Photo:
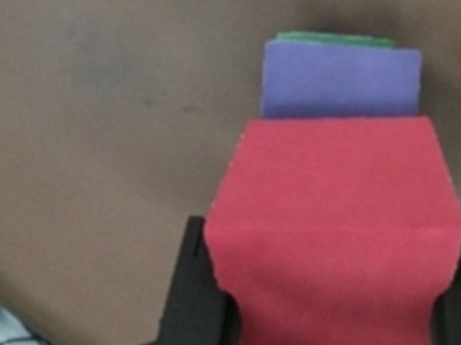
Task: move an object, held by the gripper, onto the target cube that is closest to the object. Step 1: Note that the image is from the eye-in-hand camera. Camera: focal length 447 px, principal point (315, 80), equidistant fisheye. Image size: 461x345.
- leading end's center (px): (339, 188)
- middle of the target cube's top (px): (338, 125)
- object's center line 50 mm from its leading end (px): (336, 293)
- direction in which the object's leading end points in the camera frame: [0.06, -0.38, 0.92]
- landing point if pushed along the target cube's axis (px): (337, 179)
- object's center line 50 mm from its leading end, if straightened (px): (349, 255)
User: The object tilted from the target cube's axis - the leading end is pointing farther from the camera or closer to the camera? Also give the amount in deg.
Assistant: closer, 14.8°
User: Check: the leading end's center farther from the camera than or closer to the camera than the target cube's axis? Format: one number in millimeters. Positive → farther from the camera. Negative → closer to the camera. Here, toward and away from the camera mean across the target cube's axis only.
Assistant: 21.1
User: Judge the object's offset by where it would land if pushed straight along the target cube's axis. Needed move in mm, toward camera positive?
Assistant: 21.1 mm
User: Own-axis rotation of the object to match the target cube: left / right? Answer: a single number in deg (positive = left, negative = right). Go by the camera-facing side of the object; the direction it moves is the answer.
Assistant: -5.4
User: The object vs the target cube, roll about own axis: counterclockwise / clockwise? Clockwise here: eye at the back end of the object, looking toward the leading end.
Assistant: counterclockwise
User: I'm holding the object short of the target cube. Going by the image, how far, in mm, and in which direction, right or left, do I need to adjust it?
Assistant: 4.3 mm, right
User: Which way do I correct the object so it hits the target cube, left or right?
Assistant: right
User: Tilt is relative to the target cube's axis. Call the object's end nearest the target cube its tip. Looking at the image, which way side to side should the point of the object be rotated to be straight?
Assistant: Left
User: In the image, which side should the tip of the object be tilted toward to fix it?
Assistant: Left
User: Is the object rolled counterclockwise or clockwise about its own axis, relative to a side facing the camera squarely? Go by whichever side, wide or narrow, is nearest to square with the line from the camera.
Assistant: counterclockwise
